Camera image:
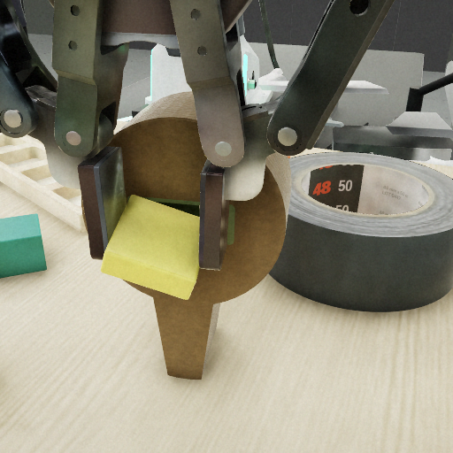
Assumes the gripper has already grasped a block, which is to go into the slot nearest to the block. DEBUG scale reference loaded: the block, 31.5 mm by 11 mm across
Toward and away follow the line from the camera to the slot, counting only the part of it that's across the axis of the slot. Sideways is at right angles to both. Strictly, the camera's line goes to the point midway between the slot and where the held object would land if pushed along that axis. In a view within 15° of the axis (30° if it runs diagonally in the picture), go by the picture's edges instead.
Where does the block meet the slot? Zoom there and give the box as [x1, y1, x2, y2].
[100, 120, 270, 290]
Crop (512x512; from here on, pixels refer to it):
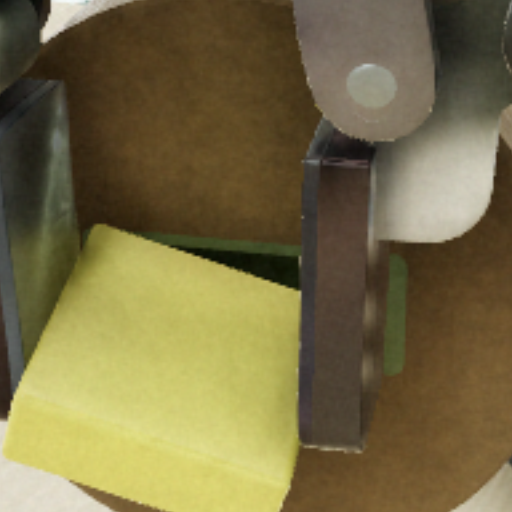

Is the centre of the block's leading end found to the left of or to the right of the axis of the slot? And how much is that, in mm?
4.6 mm left

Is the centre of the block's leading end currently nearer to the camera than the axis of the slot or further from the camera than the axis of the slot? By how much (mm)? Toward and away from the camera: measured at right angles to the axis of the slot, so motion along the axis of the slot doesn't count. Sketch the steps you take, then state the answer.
Leading end at (207, 290), slot at (243, 301)
Gap along the axis ≈ 4.9 mm
Pushed straight in, it lands at (217, 273)
Its miss has a component of 11.9 px nearer to the camera
Scale that way ≈ 6.73 px/mm
Offset = 11.9 / 6.73 = 1.8 mm
So: 1.8 mm nearer

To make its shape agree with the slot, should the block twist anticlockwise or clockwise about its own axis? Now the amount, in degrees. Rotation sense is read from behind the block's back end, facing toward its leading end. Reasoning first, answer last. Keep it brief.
Across its leading end, its midline runs from (87, 250) to (326, 331)
Matched to the slot, that would run from (86, 280) to (331, 301)
So it's rolled about 19° clockwise
So: 19 degrees anticlockwise

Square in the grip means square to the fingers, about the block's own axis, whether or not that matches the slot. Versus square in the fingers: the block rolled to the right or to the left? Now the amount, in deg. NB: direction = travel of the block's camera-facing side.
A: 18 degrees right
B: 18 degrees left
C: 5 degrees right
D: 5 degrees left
A

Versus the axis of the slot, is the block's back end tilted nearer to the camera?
no

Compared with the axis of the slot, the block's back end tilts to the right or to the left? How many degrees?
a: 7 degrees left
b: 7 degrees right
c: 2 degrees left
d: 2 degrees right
b

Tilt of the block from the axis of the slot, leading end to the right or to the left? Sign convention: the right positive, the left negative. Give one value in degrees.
-7
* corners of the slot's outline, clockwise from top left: (110, 239), (377, 264), (375, 363), (116, 337)
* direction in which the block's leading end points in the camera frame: [0.15, -0.65, 0.75]
